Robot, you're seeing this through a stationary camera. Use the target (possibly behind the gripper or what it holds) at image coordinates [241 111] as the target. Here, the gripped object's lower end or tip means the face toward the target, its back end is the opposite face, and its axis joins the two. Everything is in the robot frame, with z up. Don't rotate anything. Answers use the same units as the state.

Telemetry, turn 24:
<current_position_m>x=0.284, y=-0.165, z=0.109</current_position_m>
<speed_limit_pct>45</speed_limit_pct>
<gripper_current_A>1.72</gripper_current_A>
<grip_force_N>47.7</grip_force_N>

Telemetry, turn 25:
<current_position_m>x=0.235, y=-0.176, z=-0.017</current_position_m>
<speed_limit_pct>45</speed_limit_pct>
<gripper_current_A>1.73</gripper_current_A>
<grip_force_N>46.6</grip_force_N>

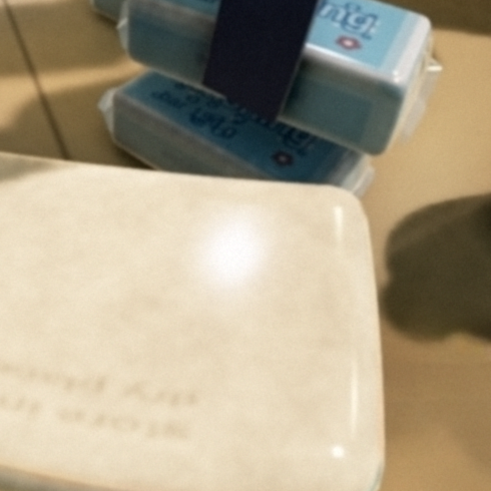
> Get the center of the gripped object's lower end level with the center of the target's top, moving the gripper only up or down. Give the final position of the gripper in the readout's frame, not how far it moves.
x=0.235, y=-0.176, z=-0.040
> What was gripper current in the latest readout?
1.73 A
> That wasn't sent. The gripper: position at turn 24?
x=0.284, y=-0.165, z=0.109
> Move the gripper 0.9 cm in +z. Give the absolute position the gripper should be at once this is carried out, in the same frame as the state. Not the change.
x=0.235, y=-0.176, z=-0.008
